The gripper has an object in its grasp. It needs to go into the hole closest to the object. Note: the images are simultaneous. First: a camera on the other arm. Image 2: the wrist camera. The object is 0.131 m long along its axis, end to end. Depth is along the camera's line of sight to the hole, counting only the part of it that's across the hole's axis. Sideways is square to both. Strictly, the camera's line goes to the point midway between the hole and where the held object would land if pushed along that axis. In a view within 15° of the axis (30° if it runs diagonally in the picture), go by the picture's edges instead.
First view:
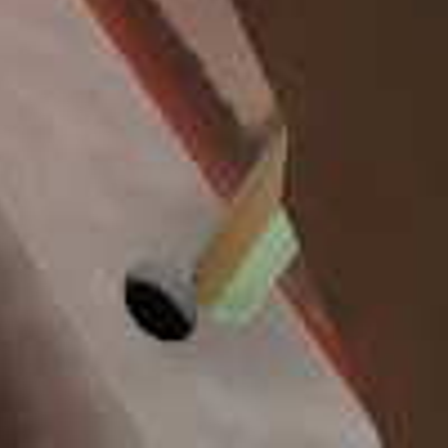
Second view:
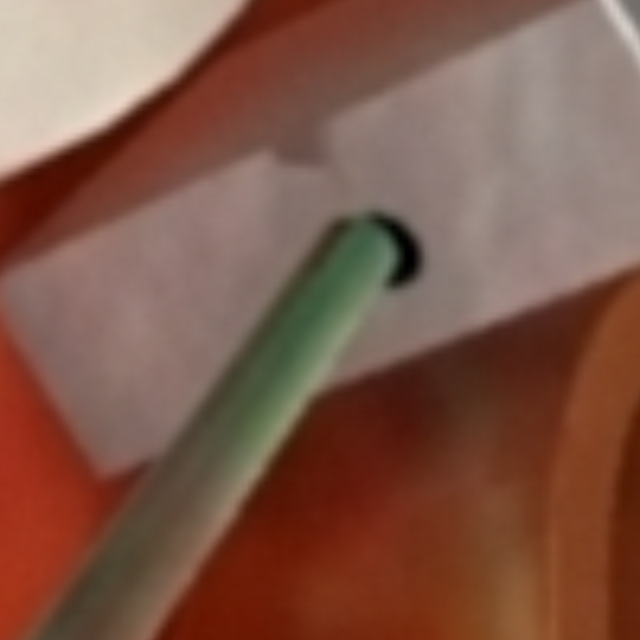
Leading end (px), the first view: (222, 288)
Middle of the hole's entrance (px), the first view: (160, 302)
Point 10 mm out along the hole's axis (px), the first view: (187, 263)
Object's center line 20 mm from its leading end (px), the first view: (271, 214)
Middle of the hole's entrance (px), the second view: (383, 251)
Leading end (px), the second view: (357, 247)
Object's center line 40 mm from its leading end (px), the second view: (160, 536)
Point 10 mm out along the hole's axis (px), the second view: (339, 306)
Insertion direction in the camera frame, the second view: [0.44, -0.28, 0.86]
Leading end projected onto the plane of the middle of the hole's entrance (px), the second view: (389, 208)
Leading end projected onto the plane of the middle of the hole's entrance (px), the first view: (203, 316)
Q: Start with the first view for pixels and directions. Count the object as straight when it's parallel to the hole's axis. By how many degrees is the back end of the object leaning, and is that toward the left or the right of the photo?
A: 3°, toward the left.
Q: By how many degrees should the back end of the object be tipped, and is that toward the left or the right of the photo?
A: 3°, toward the right.
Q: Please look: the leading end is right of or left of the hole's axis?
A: Right
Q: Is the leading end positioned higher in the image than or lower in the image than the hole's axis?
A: Lower
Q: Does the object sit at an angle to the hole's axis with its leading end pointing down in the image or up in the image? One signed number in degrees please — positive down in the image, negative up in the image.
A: -2
